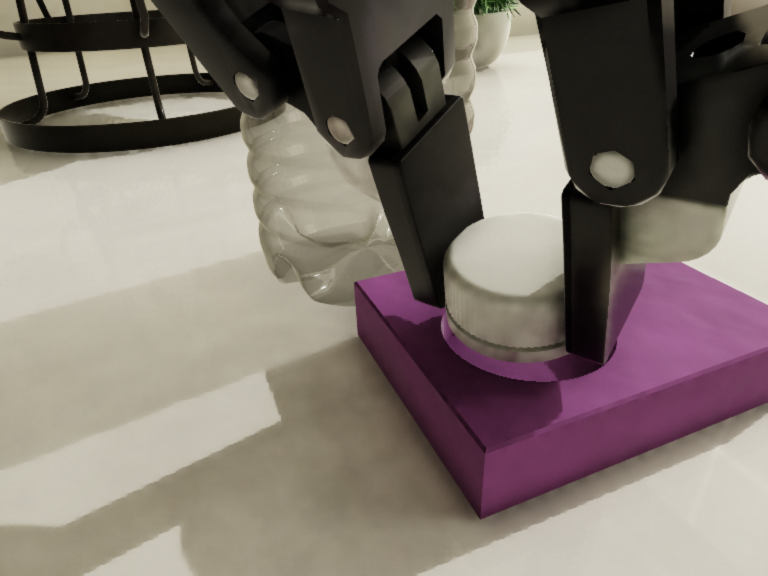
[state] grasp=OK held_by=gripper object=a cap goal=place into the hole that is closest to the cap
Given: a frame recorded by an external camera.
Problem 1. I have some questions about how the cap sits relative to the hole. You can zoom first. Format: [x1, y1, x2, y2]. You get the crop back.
[330, 140, 720, 530]
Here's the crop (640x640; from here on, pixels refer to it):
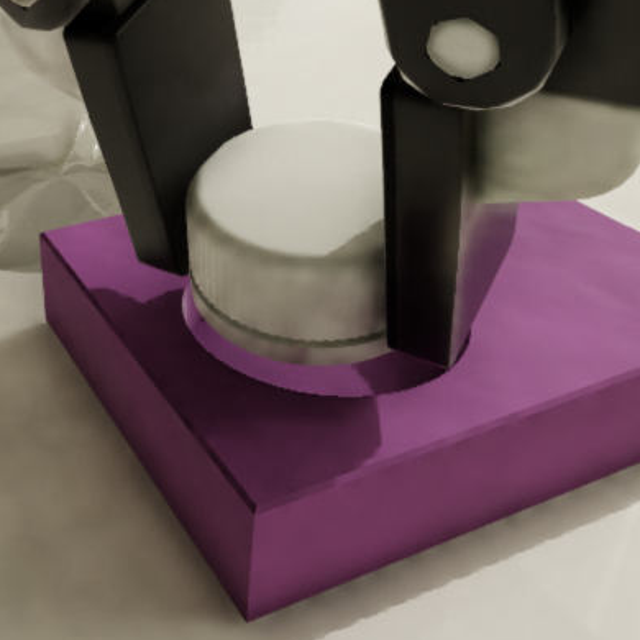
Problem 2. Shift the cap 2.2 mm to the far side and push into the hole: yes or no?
No. Tilt the cap's top 3° right and 10° to the far side, pivoting on its bottom. Then make that move, and push it straight in.
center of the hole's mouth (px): (321, 306)
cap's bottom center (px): (311, 277)
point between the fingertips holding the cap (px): (317, 256)
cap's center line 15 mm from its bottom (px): (314, 180)
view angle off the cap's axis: 48°
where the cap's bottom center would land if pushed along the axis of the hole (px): (308, 314)
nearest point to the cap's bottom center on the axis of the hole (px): (325, 269)
